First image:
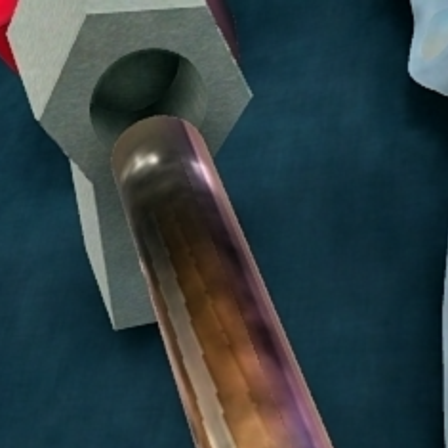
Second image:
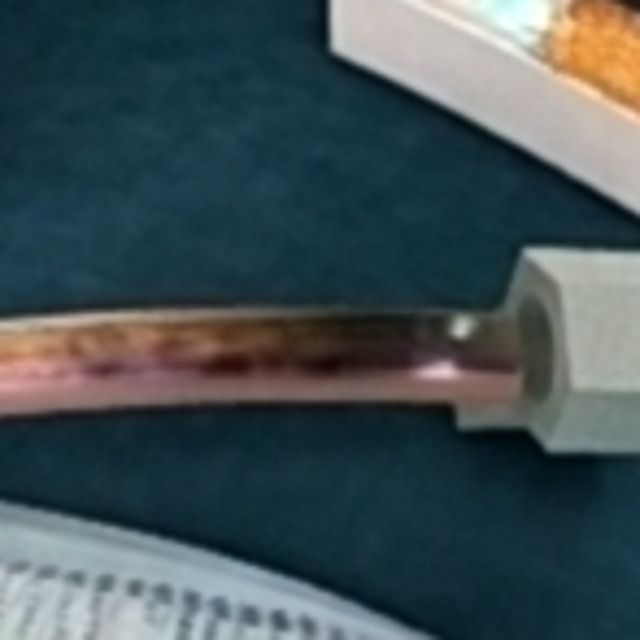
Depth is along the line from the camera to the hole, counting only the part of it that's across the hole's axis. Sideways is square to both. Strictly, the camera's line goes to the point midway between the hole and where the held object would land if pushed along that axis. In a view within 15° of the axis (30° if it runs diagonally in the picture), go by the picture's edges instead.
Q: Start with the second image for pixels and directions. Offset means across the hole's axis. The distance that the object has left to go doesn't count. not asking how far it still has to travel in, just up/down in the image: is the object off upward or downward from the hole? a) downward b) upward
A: a
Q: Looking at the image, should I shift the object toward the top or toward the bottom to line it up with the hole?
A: Shift it toward the top of the image.
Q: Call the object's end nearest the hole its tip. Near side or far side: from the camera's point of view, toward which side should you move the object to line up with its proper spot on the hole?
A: Near side
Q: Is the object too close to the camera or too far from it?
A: Too far
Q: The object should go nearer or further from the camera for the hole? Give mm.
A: Nearer, 11.2 mm.
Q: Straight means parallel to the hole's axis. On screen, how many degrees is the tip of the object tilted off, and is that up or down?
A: 3°, down
